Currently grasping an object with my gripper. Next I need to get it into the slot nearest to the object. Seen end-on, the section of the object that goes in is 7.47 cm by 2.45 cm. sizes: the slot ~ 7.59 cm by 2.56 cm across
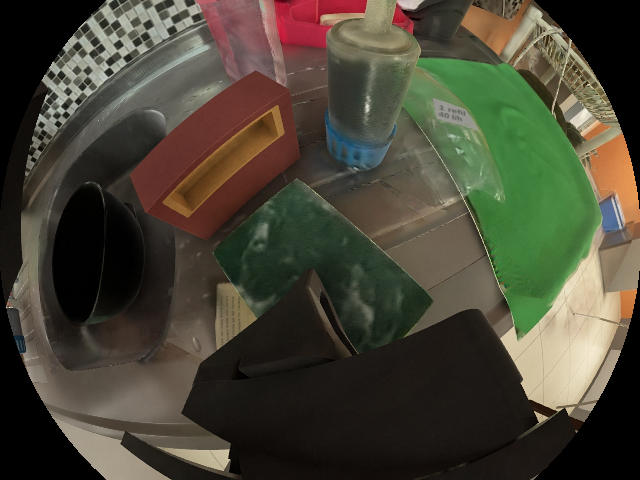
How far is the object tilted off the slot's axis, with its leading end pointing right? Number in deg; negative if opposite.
0
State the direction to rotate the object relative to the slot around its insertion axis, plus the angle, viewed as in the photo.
counterclockwise, 2°
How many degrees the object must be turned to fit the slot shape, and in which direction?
2° counterclockwise
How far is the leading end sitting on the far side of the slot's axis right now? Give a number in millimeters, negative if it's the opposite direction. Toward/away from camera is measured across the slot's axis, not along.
34
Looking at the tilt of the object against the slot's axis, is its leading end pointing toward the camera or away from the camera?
away
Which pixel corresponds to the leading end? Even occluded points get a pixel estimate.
(259, 220)
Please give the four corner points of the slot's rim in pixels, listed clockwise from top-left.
(169, 197), (271, 110), (278, 136), (192, 211)
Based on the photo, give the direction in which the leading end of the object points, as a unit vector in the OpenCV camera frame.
[-0.67, -0.65, 0.36]
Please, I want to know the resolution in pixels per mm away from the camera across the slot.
1.0
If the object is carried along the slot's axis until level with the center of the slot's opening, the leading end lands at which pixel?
(235, 193)
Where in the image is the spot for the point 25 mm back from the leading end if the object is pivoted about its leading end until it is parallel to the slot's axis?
(283, 247)
